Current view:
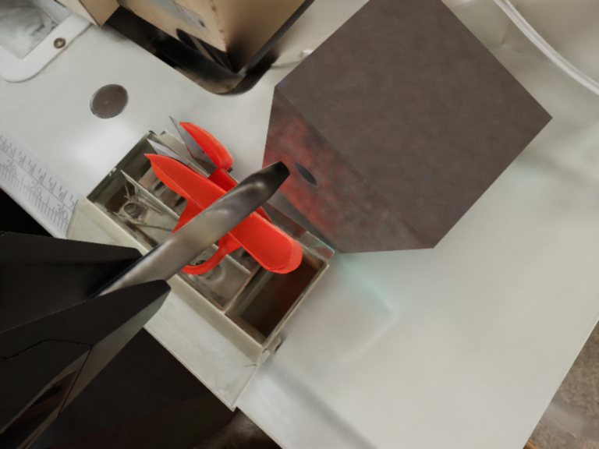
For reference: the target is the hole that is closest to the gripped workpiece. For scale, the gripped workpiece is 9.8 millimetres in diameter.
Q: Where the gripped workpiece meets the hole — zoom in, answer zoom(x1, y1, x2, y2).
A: zoom(190, 80, 380, 270)
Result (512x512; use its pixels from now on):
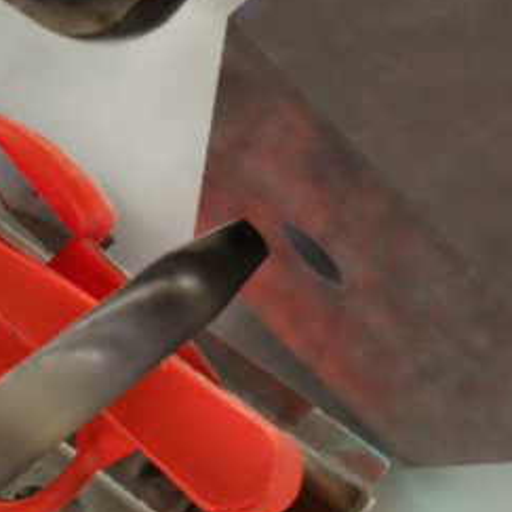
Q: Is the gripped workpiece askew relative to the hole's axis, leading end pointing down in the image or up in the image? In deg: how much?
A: 5° down
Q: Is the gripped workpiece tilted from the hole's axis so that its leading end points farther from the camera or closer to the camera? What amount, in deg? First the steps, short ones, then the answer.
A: If it were straight, the gripped workpiece would be seen about 77° from end-on
It's seen about 70° from end-on
Its rear end leans 77 - 70 = 7° closer to the camera, so its leading end points farther from the camera
So: 7° farther
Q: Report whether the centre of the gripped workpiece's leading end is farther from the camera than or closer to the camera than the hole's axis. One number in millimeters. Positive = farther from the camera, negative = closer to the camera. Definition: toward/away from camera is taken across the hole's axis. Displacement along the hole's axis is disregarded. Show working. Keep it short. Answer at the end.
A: Leading end at (252, 237), hole at (312, 254)
Gap along the axis ≈ 5.9 mm
Pushed straight in, it lands at (286, 205)
Its miss has a component of 14.6 px closer to the camera
Scale that way ≈ 2.03 px/mm
Offset = 14.6 / 2.03 = 7.2 mm
So: -7.2
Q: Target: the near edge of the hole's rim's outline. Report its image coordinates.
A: (321, 247)
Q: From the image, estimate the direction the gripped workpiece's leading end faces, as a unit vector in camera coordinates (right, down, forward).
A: [0.73, -0.62, 0.29]
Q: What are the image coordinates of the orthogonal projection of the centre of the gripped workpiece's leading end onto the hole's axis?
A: (281, 285)
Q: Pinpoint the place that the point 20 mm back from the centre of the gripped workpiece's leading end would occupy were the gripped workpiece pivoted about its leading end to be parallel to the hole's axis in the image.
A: (135, 350)
